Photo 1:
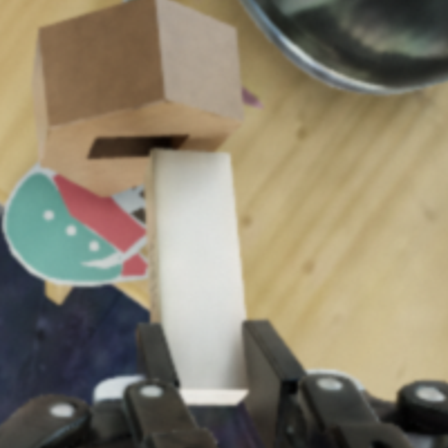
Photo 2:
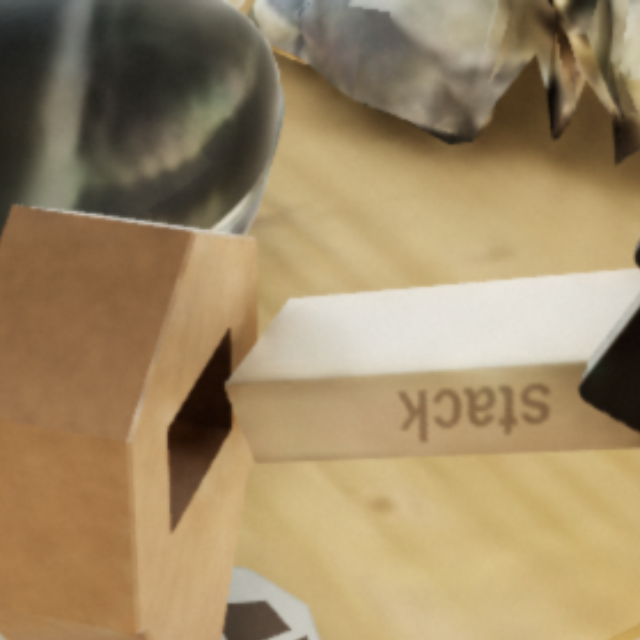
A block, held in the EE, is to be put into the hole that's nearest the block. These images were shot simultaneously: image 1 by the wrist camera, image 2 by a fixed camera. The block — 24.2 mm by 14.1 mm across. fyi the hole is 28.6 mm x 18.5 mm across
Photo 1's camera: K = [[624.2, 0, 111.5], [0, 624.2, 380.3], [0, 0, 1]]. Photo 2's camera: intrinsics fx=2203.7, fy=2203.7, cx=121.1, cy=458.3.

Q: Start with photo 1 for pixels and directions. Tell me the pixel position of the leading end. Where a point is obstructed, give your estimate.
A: (185, 165)

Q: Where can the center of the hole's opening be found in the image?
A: (136, 147)

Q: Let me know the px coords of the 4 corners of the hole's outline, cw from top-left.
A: (95, 137), (190, 134), (172, 156), (85, 159)

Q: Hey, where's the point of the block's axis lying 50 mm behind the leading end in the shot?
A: (196, 313)

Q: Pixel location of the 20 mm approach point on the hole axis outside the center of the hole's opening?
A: (142, 213)

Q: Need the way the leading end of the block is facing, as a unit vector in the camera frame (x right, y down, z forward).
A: [-0.02, -0.95, 0.31]

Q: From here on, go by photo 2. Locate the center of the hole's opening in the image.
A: (201, 428)

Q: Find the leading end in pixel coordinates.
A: (271, 380)

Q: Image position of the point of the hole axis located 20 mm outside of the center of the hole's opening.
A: (334, 451)

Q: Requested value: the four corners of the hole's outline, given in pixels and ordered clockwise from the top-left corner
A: (230, 324), (232, 428), (170, 536), (167, 429)

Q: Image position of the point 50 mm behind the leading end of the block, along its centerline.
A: (586, 359)

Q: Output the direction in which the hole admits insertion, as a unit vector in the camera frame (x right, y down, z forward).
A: [-0.94, -0.17, 0.30]

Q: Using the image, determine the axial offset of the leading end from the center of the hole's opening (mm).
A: 6.0 mm

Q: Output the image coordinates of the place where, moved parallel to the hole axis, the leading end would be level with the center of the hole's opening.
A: (232, 373)

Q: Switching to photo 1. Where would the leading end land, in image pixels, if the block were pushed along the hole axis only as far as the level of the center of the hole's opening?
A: (183, 145)

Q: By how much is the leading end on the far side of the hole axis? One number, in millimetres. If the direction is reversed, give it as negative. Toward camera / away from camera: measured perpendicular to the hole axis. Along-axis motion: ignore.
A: +4.3

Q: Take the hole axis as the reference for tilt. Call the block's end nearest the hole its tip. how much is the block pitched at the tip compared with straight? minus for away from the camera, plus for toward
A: -20°

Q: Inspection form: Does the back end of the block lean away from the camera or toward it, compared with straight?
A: The back end leans 20° toward the camera.

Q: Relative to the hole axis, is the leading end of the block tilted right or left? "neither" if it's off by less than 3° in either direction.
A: neither

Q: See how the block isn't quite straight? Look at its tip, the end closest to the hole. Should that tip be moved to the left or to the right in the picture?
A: Left

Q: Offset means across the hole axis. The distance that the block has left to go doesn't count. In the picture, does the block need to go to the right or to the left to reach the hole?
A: It needs to go to the left.

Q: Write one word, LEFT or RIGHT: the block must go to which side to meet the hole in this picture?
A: LEFT

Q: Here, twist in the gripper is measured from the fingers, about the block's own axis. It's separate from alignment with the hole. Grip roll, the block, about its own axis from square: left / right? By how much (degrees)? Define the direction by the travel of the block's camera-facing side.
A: Right, 6°

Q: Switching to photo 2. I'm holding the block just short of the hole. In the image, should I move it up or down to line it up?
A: down

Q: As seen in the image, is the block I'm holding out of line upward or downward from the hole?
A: upward
